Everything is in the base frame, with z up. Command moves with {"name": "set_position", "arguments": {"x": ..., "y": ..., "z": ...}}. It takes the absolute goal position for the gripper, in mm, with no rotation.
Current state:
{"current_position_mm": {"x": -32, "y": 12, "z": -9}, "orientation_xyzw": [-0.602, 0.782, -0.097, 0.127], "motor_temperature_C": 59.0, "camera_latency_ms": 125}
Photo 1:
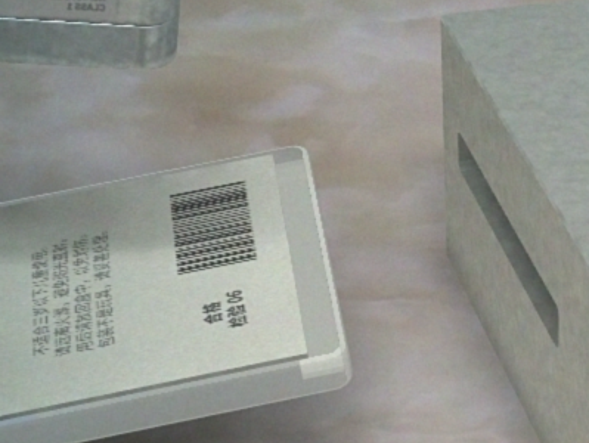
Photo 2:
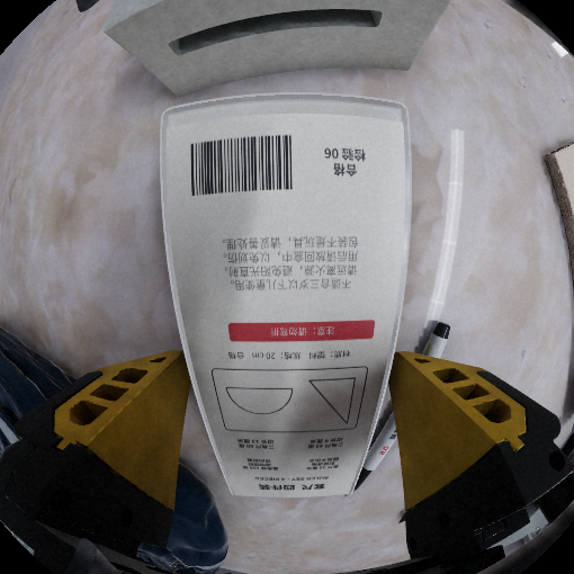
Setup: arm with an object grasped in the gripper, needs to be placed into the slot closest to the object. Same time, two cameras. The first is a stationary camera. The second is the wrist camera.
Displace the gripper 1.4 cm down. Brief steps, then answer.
Now at {"x": -32, "y": 12, "z": -9}
Move by {"x": 0, "y": 0, "z": -14}
x: -32 + 0 = -32
y: 12 + 0 = 12
z: -9 - 14 = -23
Answer: {"name": "set_position", "arguments": {"x": -32, "y": 12, "z": -23}}
